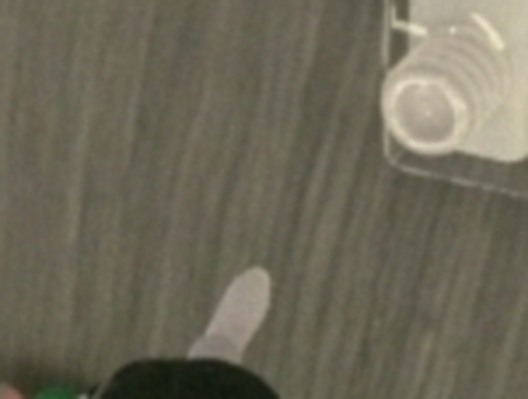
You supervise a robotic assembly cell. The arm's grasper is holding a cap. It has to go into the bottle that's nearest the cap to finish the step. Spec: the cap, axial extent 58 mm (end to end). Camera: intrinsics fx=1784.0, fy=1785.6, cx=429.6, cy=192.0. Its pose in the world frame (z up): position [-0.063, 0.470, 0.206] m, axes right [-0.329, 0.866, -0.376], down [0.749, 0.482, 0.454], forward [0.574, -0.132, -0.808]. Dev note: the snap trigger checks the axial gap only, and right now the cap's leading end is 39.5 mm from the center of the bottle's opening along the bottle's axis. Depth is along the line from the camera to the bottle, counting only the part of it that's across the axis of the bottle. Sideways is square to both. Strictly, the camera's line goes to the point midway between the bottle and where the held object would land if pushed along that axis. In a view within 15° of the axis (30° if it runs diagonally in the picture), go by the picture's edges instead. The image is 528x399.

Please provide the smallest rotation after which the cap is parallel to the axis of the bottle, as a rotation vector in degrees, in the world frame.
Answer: [9, 2, 0]
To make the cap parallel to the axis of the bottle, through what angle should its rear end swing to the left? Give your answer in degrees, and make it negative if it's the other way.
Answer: 8
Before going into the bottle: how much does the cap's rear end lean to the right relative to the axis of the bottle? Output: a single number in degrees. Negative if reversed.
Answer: 8
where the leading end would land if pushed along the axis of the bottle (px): [423, 100]
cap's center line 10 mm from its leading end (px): [225, 340]
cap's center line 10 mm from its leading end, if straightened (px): [207, 335]
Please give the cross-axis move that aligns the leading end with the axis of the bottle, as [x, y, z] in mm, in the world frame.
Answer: [1.6, 0.6, 0.0]
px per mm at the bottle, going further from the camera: 7.5
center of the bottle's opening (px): [423, 114]
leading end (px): [259, 278]
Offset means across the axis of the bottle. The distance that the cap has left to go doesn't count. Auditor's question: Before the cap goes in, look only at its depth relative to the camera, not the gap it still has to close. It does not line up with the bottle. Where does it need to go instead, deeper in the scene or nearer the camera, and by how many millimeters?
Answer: Deeper in the scene, 1 mm
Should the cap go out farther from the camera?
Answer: Yes
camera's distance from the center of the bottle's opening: 19.6 cm
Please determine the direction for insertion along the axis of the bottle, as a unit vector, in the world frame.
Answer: [0.00, 0.00, -1.00]
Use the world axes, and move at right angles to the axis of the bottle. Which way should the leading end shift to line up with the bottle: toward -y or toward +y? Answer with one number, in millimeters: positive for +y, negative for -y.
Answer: 1
